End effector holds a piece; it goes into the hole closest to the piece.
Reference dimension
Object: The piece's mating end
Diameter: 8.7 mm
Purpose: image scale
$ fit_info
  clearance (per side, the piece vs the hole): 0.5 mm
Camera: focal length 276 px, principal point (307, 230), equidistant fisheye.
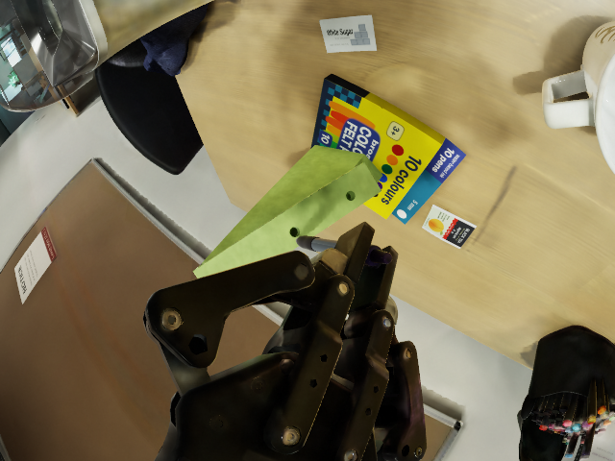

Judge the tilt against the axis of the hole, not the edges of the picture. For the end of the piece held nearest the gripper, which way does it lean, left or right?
right
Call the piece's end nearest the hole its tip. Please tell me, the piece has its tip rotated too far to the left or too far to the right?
Too far to the left.
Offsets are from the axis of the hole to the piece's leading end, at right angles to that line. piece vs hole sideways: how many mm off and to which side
2 mm, right
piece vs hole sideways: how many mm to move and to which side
2 mm, left
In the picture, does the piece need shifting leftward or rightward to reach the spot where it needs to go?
It needs shifting leftward.
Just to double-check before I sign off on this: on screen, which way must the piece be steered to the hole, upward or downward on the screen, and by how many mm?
Upward, 8 mm
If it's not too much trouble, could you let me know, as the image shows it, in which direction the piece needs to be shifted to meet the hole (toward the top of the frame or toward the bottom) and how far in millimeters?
Toward the top of the frame, 8 mm
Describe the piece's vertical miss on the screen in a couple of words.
Too far down
